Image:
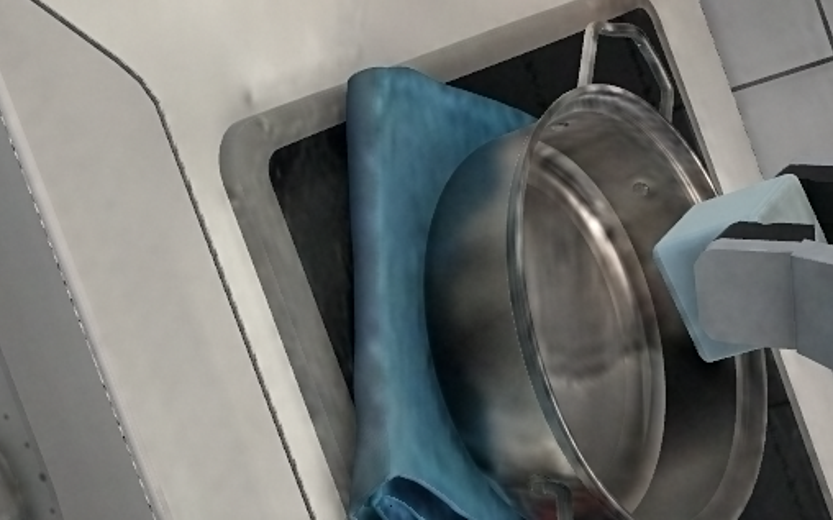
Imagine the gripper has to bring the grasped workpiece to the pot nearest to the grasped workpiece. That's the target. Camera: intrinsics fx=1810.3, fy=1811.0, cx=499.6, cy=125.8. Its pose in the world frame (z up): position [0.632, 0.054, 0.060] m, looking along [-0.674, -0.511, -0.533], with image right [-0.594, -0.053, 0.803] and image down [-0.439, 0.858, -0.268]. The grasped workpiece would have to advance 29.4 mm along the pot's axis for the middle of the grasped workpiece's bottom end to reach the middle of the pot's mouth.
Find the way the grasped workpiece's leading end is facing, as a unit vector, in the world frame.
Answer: [-0.02, 0.03, -1.00]
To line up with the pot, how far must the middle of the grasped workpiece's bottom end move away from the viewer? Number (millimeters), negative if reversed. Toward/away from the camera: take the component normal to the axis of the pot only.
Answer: 33.9
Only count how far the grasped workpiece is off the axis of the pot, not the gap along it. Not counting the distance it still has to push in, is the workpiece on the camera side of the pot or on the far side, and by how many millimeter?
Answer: On the camera side, 33.9 mm.
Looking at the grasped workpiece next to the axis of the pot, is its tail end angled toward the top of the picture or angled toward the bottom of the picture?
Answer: up
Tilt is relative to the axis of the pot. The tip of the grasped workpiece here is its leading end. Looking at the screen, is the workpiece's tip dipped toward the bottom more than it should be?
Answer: Yes
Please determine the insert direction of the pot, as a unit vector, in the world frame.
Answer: [0.00, 0.00, -1.00]
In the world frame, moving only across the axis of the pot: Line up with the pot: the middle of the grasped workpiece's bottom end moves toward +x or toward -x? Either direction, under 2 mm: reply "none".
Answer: -x
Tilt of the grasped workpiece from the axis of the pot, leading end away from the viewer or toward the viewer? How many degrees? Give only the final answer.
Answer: 0°
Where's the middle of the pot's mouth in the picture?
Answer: [653, 309]
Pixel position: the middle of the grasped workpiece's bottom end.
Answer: [695, 283]
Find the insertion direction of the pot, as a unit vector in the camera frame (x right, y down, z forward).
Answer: [-0.80, 0.27, 0.53]
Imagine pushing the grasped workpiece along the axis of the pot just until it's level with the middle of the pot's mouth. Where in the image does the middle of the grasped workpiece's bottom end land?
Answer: [568, 316]
